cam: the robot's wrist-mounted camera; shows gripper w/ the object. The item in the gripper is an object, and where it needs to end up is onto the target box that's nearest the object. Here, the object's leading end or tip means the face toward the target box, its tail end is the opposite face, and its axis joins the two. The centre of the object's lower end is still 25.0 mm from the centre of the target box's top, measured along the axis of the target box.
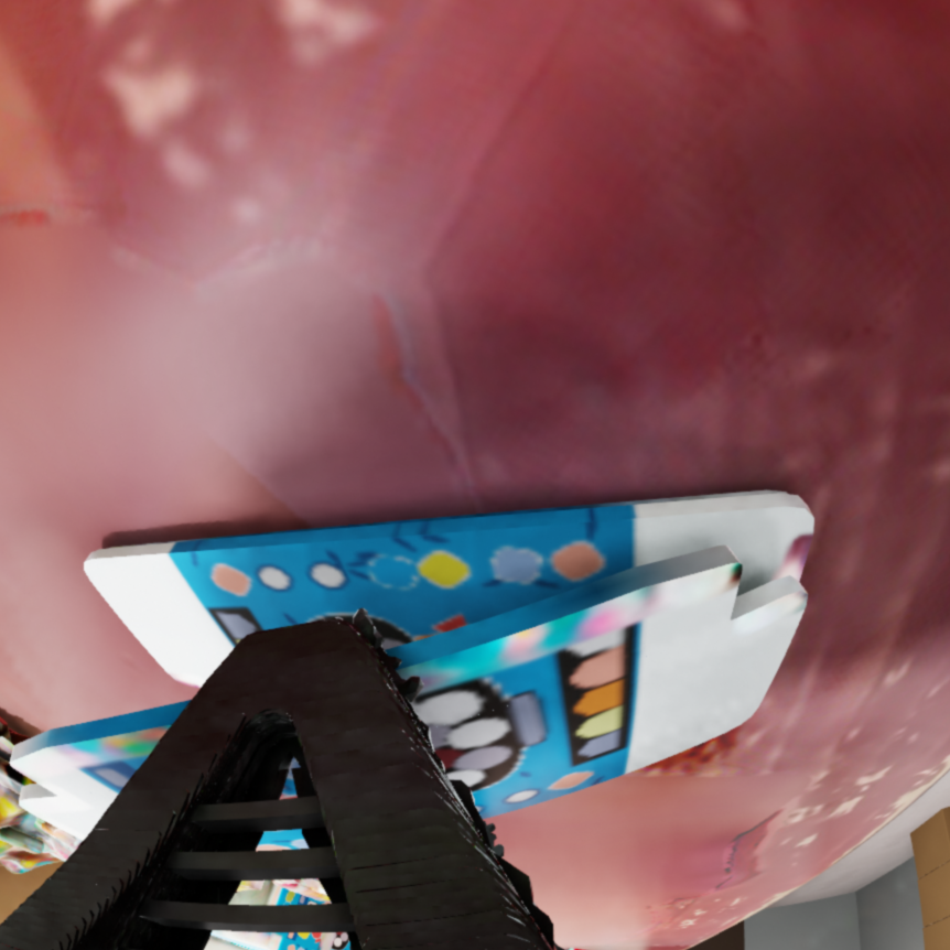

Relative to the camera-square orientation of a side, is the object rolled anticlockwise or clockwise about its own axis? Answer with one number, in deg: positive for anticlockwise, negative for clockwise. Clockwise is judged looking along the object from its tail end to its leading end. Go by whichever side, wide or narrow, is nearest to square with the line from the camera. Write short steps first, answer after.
Across its leading end, its midline runs from (62, 816) to (782, 627)
Square to the camera, that would run from (4, 777) to (748, 685)
So it's rolled about 15° anticlockwise
Final answer: 15
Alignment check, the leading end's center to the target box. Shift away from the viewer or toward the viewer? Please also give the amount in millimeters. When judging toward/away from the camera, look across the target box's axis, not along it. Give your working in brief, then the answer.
Leading end at (381, 768), target box at (411, 657)
Gap along the axis ≈ 25.0 mm
Pushed straight on, it lands at (411, 642)
Its miss has a component of 14.5 px toward the viewer
Scale that way ≈ 3.13 px/mm
Offset = 14.5 / 3.13 = 4.6 mm
Final answer: 4.6 mm away
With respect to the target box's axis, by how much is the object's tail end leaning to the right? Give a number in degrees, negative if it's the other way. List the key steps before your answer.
Leading end at (381, 768)
10 mm back along its center line: (389, 827)
If it were straight, that would be at (366, 827)
The difference has a component of 22.4 px to the right
At about 6.9 px/mm, that's 22.4 / 6.9 = 3.2 mm
Its tail end leans asin(3.2 / 10) = 19° that way, so its leading end points to the left
Final answer: 19
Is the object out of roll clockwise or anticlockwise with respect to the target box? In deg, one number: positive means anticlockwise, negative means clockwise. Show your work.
Across its leading end, its midline runs from (62, 816) to (782, 627)
Matched to the target box, that would run from (57, 813) to (780, 632)
So it's rolled about 1° anticlockwise
Final answer: 1
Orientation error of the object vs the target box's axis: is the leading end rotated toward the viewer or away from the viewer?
Away
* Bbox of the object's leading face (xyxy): [13, 549, 785, 855]
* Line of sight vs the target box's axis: 56°
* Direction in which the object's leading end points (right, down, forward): [-0.14, -0.65, 0.75]
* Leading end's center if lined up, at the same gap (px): (383, 779)
